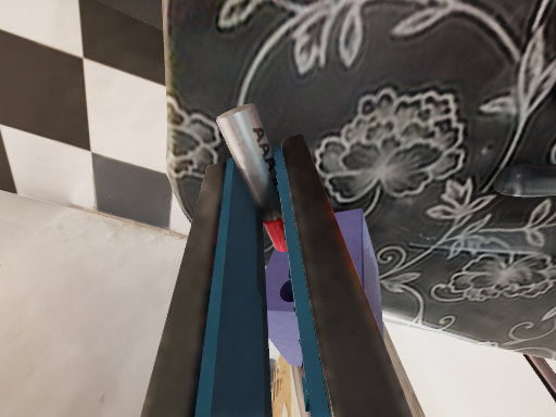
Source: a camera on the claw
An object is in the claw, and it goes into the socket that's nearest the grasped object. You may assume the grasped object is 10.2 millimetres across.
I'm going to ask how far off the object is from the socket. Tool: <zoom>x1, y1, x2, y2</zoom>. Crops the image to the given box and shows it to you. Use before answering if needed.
<zoom>200, 150, 420, 370</zoom>
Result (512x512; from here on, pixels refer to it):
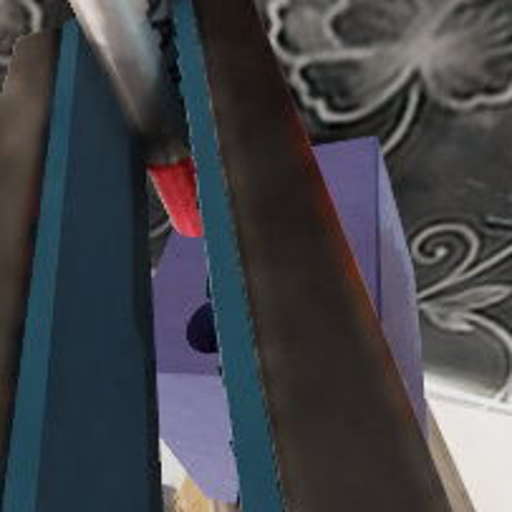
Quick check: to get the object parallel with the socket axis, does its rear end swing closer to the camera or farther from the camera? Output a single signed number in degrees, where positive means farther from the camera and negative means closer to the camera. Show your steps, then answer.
Leading end at [209, 218]
30 mm back along its center line: [131, 30]
If it were straight, that would be at [117, 34]
The difference has a component of 2.7 px closer to the camera
At about 2.07 px/mm, that's 2.7 / 2.07 = 1.3 mm
Its rear end leans asin(1.3 / 30) = 2° that way, so its leading end points farther from the camera
Answer: 2
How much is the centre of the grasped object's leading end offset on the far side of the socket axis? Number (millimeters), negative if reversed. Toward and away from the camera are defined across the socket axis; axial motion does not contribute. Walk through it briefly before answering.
Leading end at [209, 218], socket at [215, 324]
Gap along the axis ≈ 21.9 mm
Pushed straight in, it lands at [257, 316]
Its miss has a component of 13.4 px closer to the camera
Scale that way ≈ 4.65 px/mm
Offset = 13.4 / 4.65 = 2.9 mm
Answer: -2.9
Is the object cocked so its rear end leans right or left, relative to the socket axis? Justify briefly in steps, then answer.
Leading end at [209, 218]
30 mm back along its center line: [131, 30]
If it were straight, that would be at [117, 34]
The difference has a component of 13.7 px right
At about 8.41 px/mm, that's 13.7 / 8.41 = 1.6 mm
Its rear end leans asin(1.6 / 30) = 3° that way, so its leading end points left
Answer: Right
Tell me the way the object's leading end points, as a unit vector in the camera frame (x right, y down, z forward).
[0.33, 0.81, 0.48]
